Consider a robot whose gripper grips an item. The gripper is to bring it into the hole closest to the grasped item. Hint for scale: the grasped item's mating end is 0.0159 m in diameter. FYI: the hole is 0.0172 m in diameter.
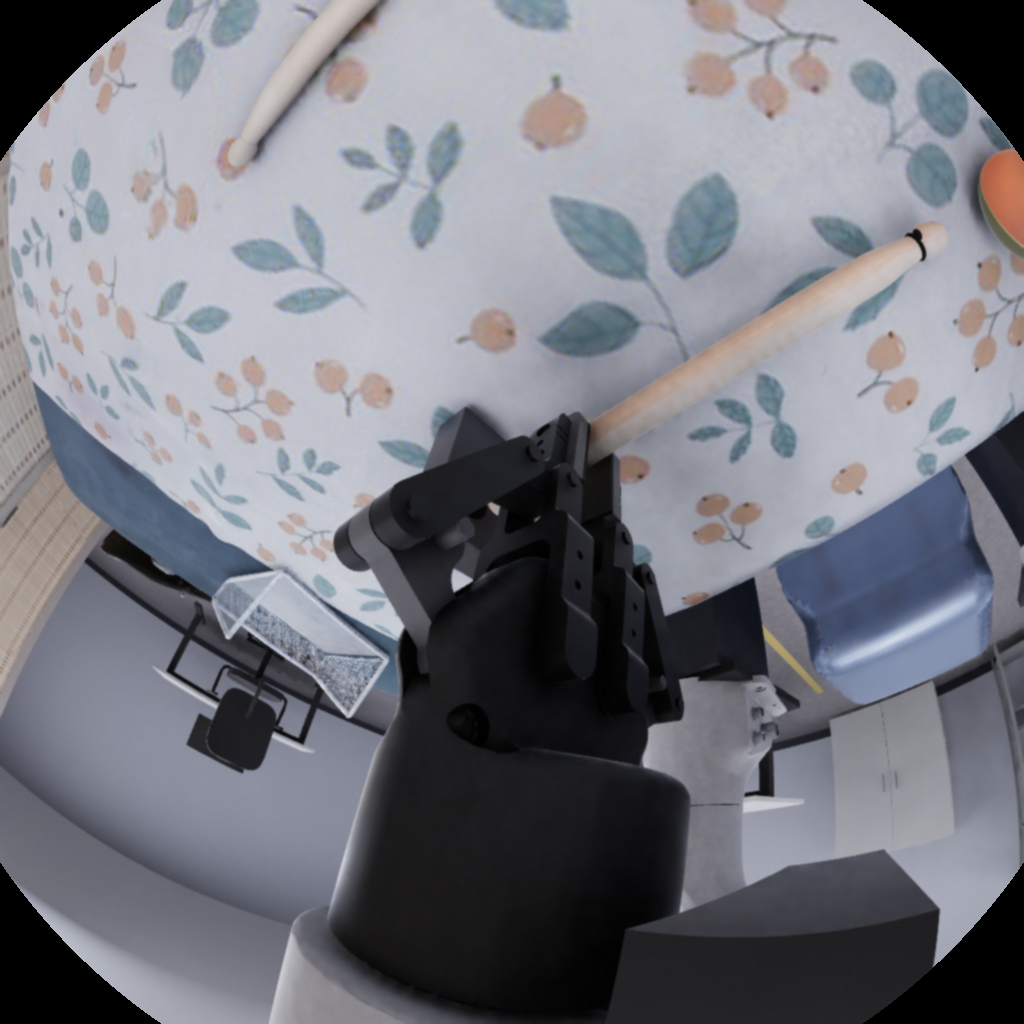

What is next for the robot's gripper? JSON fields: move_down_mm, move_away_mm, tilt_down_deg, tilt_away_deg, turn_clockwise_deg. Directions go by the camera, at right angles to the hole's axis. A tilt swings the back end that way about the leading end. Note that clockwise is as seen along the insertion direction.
{"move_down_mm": -5.6, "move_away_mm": -4.4, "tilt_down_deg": 4, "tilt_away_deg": -6, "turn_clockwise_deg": 0}
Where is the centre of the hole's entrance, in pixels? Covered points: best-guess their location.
[473, 502]
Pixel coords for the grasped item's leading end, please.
[493, 505]
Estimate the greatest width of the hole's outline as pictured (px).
38 px
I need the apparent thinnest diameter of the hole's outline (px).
24 px
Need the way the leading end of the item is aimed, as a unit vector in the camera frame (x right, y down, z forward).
[-0.74, 0.45, 0.49]
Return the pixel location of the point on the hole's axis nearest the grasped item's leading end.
[482, 497]
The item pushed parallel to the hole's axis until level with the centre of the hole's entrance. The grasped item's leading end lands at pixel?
[484, 509]
